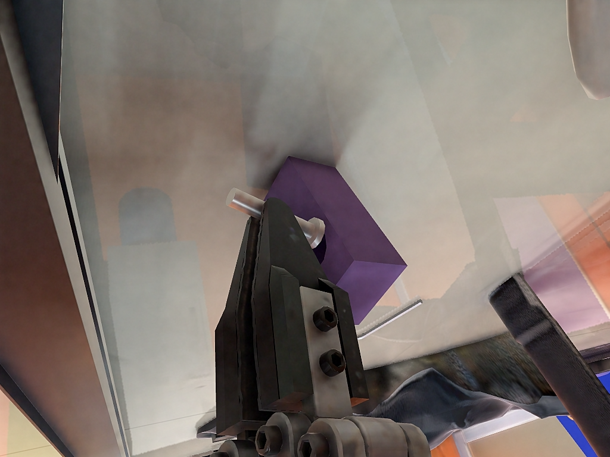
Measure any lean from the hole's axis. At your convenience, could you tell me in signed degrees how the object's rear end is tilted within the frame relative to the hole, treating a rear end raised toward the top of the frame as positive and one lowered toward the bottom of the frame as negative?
+14°

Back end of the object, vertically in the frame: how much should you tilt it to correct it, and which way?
14°, down

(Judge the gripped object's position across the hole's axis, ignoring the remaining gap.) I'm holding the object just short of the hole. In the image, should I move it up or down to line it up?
down

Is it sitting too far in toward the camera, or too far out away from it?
Too far in toward the camera

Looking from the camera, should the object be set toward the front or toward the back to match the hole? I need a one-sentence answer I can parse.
It should be set toward the back.

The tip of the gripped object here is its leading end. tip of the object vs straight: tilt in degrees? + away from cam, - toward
-6°

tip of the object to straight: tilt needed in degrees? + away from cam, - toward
+6°
